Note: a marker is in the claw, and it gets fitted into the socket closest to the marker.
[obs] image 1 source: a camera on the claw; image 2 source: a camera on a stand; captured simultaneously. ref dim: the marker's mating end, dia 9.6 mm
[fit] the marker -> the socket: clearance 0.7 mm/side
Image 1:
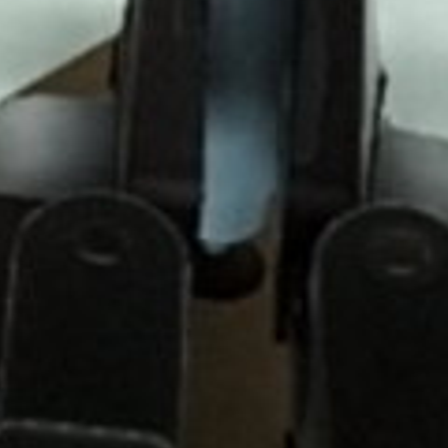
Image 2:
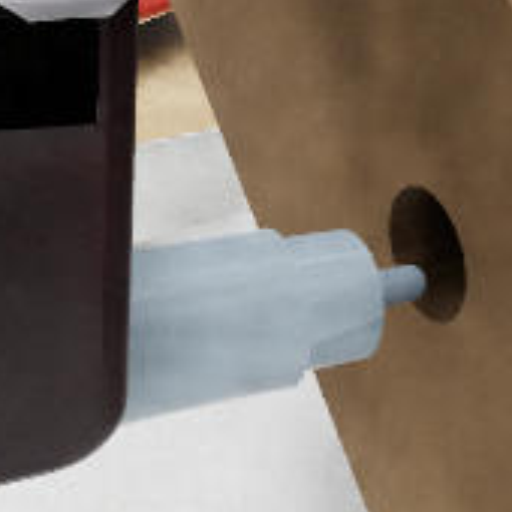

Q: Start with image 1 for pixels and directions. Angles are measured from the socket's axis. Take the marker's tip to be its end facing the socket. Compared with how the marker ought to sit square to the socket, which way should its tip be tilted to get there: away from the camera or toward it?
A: Toward it
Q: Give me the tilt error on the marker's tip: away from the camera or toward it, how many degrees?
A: Away from the camera, 6°
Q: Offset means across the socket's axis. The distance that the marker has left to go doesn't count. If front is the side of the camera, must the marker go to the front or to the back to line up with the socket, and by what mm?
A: To the front, 2 mm.
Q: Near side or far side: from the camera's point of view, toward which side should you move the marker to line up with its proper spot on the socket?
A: Near side
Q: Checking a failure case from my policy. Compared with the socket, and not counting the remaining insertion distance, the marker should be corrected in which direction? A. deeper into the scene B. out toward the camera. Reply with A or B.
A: B
